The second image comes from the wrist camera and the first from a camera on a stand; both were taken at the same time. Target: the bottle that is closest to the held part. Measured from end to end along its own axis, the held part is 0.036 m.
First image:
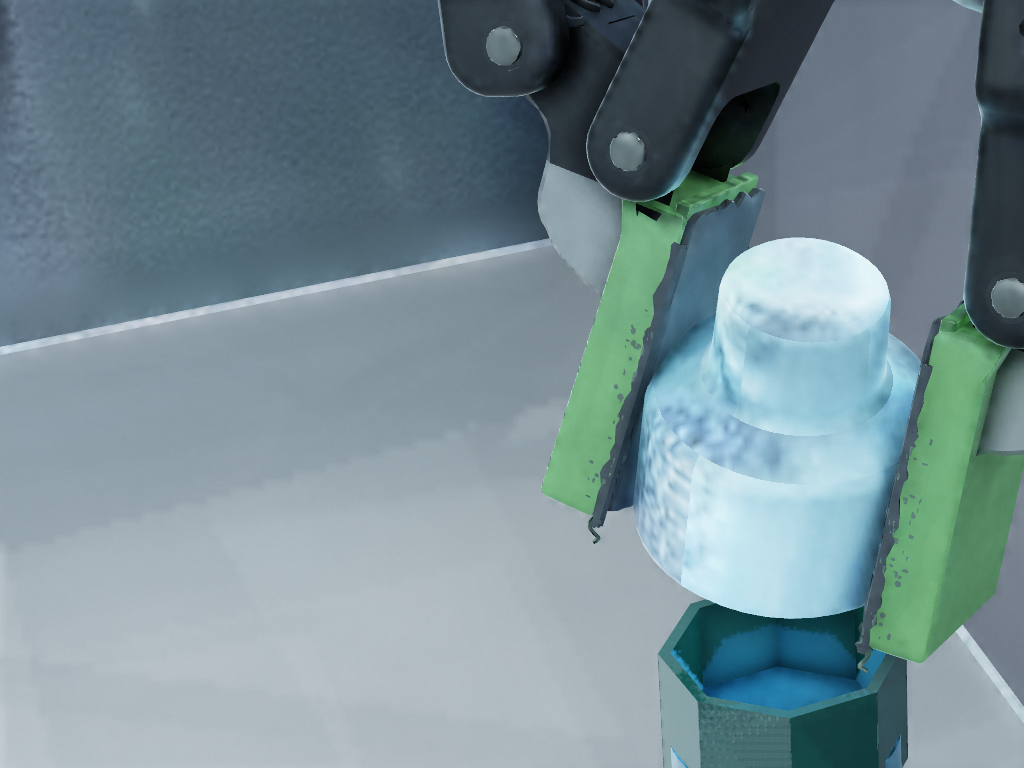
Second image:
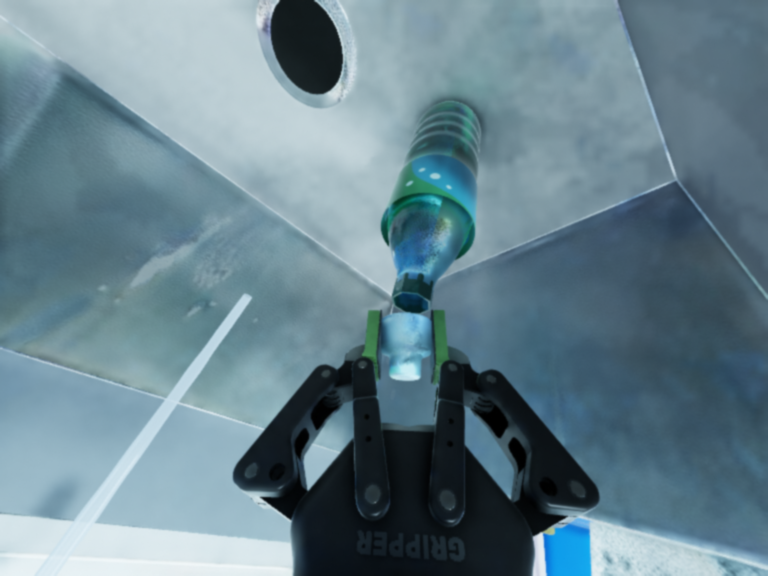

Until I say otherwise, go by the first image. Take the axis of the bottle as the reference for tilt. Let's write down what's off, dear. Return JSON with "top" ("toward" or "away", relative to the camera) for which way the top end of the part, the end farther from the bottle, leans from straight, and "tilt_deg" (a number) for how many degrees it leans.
{"top": "toward", "tilt_deg": 10}

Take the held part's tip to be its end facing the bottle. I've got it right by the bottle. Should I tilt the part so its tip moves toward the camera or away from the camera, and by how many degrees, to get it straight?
Tip toward the camera, 10°

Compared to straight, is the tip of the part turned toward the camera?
No

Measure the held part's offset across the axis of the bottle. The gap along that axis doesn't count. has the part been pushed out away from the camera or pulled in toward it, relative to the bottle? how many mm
pushed out away from the camera, 1.6 mm

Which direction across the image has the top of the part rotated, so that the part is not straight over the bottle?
Right
